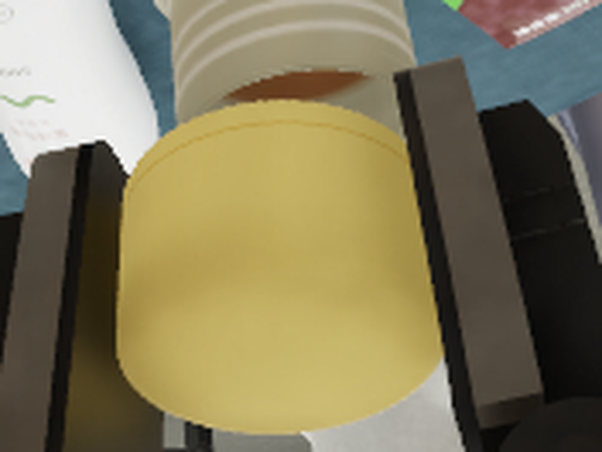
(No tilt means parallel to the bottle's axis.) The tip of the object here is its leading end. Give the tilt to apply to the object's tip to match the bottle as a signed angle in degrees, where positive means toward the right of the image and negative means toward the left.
-3°
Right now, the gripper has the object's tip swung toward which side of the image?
Right
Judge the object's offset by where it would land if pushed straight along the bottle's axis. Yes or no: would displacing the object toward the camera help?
Yes
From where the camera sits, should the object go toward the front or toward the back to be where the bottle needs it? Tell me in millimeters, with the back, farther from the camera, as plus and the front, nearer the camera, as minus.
-1.2 mm
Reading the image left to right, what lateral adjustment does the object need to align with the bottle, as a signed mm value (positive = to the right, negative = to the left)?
+3.7 mm
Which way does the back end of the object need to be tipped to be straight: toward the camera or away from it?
The back end needs to be tipped away from the camera.
